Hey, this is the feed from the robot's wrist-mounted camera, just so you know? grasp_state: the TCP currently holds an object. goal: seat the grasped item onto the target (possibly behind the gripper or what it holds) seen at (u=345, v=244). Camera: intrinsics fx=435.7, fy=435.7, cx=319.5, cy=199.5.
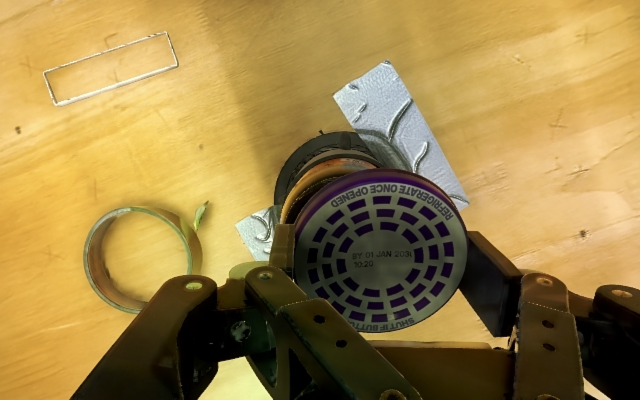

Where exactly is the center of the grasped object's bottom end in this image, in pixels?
[376, 249]
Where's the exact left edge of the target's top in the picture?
[281, 243]
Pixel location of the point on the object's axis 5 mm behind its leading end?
[378, 256]
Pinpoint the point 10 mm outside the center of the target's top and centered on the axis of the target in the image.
[346, 249]
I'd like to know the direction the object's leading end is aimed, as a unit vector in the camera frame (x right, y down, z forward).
[-0.03, -0.40, 0.92]
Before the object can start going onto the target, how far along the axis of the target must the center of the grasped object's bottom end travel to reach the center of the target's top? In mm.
Unclear when looking along the axis: roughly 31 to 52 mm. A look from the side would settle it.
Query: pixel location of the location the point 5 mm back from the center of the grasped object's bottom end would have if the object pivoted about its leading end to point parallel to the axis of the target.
[378, 253]
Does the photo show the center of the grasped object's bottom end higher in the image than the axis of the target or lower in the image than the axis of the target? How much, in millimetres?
6.7 mm higher
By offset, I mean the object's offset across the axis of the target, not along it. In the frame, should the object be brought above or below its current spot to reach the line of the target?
Below
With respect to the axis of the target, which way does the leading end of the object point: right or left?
Left
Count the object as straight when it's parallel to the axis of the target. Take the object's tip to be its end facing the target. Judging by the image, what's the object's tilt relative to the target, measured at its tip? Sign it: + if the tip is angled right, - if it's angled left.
-4°
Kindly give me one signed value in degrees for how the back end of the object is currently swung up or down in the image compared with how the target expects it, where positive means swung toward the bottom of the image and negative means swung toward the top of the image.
+16°
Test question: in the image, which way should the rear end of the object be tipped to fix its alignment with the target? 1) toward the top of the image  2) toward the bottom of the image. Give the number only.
1
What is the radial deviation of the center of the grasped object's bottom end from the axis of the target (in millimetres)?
13.0
